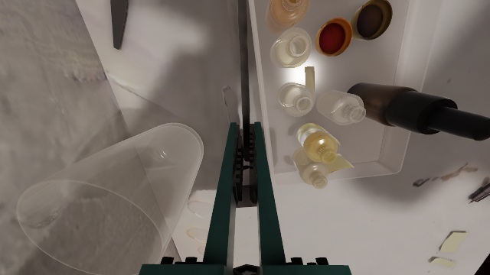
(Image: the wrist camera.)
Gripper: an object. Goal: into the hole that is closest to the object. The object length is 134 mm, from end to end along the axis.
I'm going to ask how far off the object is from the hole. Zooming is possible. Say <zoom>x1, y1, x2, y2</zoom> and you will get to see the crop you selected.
<zoom>190, 90, 290, 190</zoom>
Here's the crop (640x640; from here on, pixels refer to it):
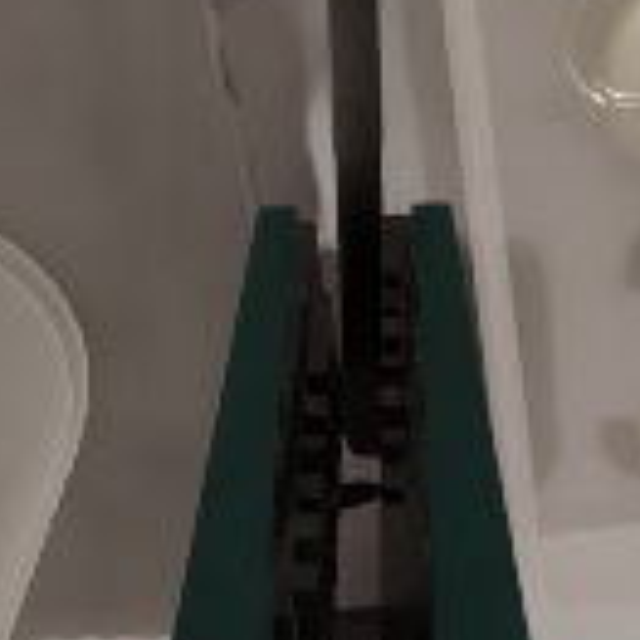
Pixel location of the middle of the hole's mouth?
(344, 495)
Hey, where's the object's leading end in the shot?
(368, 455)
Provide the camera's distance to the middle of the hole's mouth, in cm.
13.7 cm
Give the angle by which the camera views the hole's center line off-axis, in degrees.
57
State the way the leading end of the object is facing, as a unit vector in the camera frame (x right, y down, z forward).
[0.04, 0.92, 0.38]
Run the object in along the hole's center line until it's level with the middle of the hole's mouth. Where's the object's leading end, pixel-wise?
(376, 500)
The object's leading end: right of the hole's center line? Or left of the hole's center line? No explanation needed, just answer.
right
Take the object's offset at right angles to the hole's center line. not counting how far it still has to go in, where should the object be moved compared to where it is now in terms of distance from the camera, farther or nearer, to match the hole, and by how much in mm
farther, 2.6 mm
